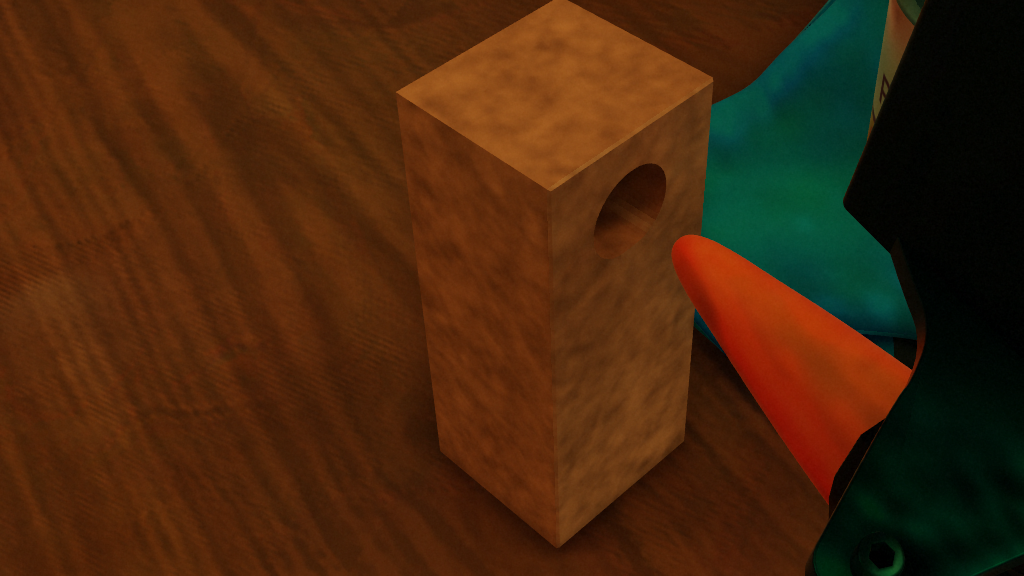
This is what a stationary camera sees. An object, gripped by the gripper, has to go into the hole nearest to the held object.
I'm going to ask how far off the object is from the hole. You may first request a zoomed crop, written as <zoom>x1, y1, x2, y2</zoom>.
<zoom>430, 16, 990, 576</zoom>
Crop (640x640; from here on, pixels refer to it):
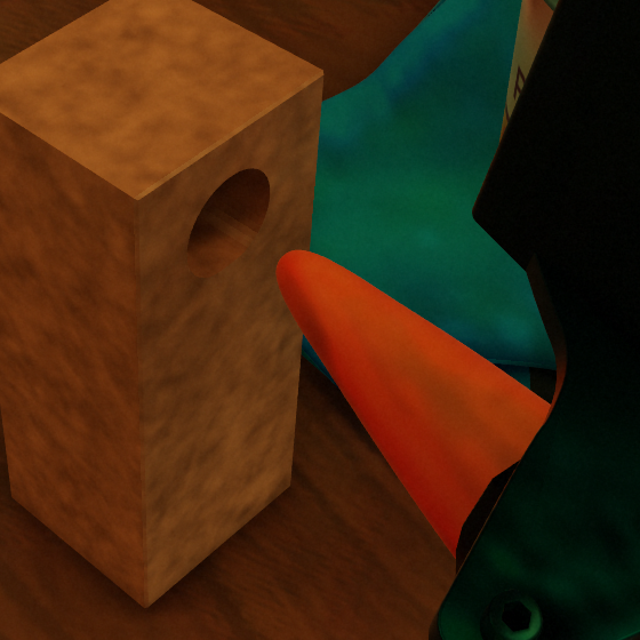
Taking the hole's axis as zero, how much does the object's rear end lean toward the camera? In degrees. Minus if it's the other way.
2
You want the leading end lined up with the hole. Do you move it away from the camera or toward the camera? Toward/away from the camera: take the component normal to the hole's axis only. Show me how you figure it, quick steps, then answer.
Leading end at [284, 257], hole at [229, 223]
Gap along the axis ≈ 9.9 mm
Pushed straight in, it lands at [235, 227]
Its miss has a component of 7.8 px away from the camera
Scale that way ≈ 3.16 px/mm
Offset = 7.8 / 3.16 = 2.5 mm
=> toward
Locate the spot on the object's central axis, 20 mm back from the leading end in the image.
[368, 343]
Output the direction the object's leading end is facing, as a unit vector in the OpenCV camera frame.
[-0.55, -0.65, 0.53]
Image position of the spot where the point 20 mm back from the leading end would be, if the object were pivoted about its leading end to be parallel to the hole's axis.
[388, 322]
